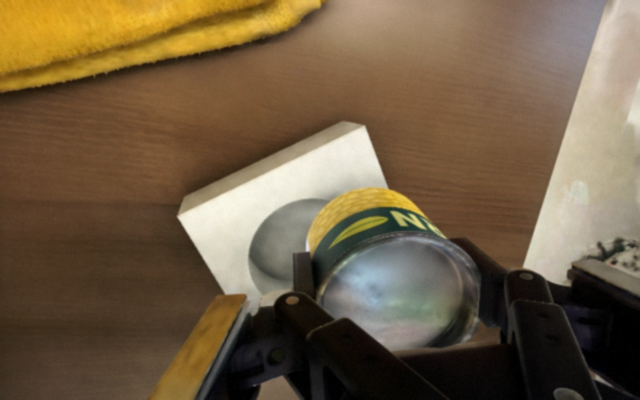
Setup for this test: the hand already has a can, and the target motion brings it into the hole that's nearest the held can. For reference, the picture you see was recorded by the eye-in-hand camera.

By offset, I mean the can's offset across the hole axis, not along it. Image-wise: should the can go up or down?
Down
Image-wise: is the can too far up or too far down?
Too far up
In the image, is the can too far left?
No
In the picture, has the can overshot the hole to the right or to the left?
It has overshot to the right.
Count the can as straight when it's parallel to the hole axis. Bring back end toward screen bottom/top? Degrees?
Toward screen top, 4.2°
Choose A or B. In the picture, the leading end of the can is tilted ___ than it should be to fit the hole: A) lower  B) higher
B
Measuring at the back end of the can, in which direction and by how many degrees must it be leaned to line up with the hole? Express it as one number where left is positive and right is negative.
-9.0°
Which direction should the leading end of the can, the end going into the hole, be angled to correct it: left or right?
left
